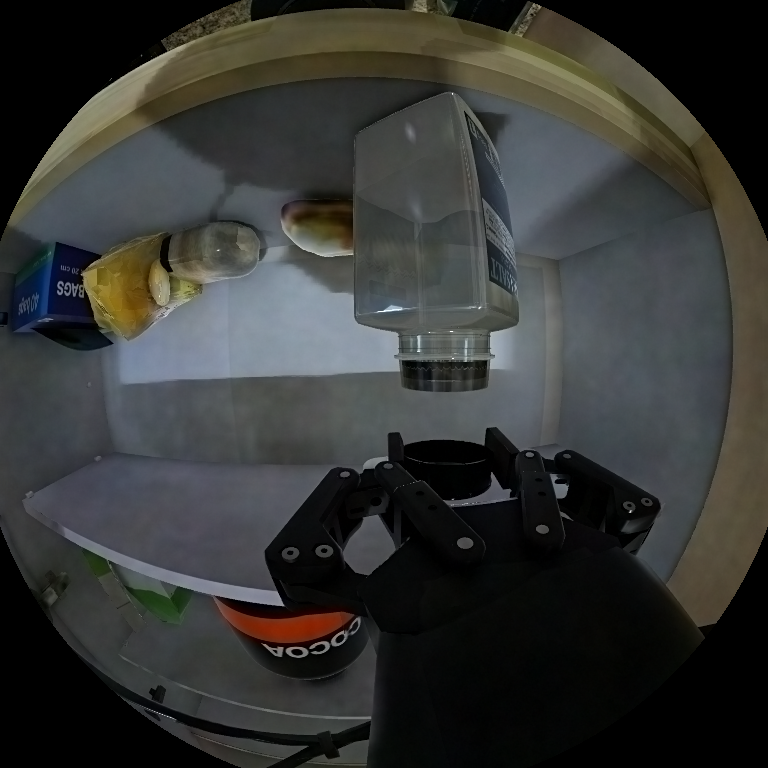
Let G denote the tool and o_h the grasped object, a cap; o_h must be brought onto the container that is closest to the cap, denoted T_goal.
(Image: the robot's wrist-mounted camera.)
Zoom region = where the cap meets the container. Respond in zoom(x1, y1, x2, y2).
zoom(360, 320, 560, 520)
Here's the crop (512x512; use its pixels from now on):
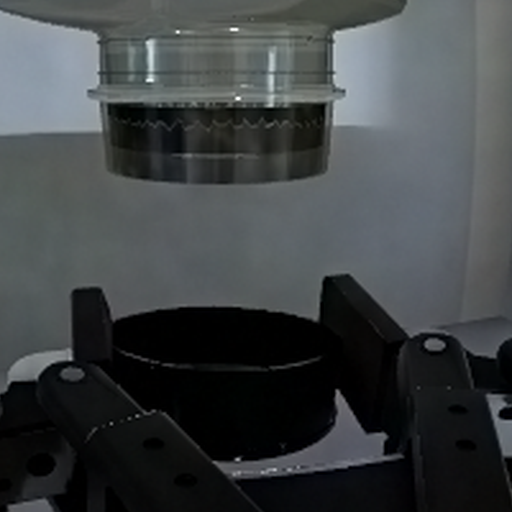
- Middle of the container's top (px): x=216, y=167
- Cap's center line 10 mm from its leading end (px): x=219, y=375
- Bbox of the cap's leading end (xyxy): [99, 305, 343, 372]
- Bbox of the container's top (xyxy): [105, 153, 327, 185]
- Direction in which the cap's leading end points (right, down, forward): [0.00, -1.00, -0.04]
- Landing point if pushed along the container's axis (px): x=225, y=170
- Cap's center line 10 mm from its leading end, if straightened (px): x=219, y=374

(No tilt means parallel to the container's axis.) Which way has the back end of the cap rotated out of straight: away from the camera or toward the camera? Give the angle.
Toward the camera, 6°

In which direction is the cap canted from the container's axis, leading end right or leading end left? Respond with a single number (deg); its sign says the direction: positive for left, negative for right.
0

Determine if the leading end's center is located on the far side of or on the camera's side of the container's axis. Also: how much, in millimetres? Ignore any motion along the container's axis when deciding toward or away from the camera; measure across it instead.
Unclear from this view: probably between 8.0 mm to the camera's side and 9.0 mm to the far side. A closer look or another angle would help.

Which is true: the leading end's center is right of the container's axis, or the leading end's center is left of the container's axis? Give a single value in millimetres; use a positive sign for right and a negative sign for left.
2.0

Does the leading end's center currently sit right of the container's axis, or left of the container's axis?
Right
